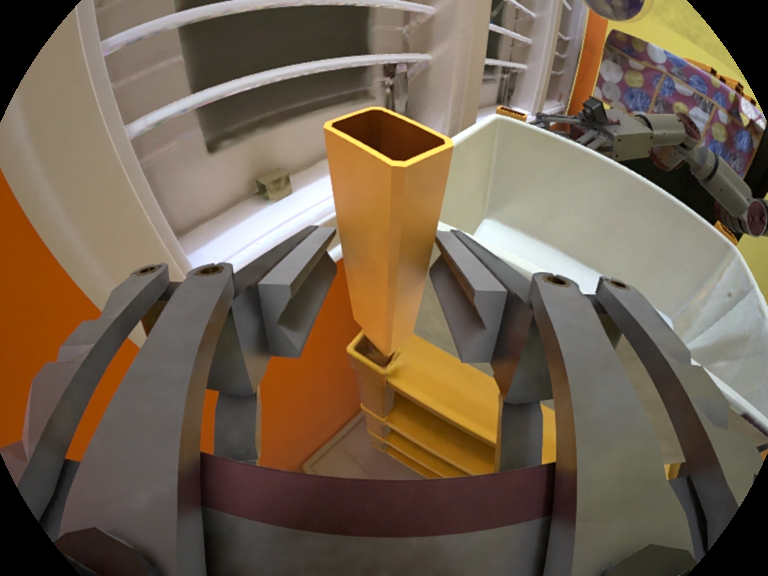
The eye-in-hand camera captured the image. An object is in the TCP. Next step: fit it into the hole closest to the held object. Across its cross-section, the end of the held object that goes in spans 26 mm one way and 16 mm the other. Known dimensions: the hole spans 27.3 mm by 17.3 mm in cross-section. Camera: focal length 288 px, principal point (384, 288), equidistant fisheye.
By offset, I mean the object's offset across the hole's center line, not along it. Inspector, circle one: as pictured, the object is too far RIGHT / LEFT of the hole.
Right
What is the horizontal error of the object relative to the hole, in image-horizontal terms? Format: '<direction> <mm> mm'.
right 7 mm
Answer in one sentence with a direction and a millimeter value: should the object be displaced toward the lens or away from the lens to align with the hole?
It should be displaced 4 mm away from the lens.
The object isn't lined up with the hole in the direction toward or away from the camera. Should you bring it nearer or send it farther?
Farther
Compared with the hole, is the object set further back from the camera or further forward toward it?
Further forward
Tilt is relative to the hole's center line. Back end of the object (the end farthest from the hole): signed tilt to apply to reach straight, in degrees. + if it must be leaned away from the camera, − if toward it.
7°
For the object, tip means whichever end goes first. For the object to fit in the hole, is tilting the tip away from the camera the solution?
No
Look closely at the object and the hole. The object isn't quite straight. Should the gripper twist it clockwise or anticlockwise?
anticlockwise
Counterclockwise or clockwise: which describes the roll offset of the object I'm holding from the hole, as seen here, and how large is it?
Clockwise, 14°.
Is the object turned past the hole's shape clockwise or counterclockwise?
clockwise
